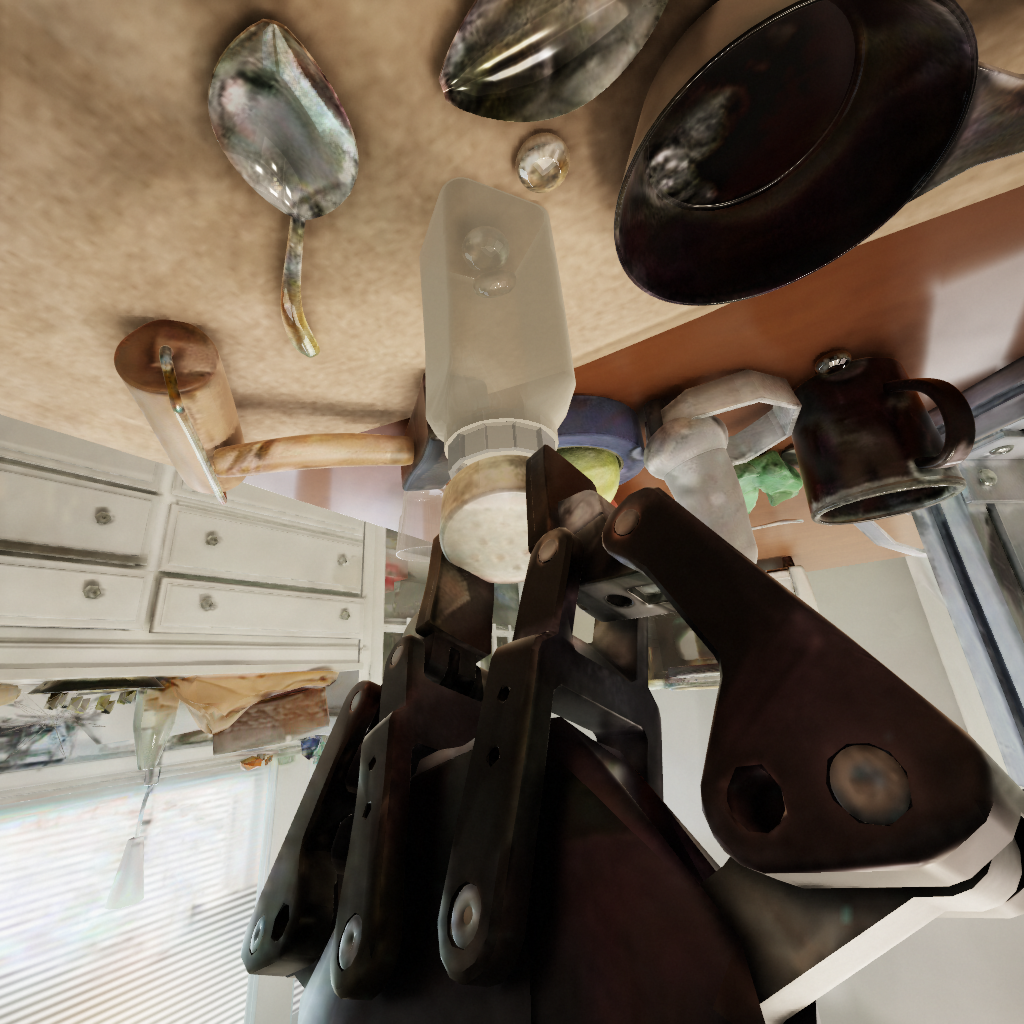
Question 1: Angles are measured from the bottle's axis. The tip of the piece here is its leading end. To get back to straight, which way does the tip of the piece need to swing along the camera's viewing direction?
Toward the camera
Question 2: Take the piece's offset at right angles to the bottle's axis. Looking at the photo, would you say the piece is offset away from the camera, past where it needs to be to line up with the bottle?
No
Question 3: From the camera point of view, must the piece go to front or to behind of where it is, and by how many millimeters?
To behind, 2 mm
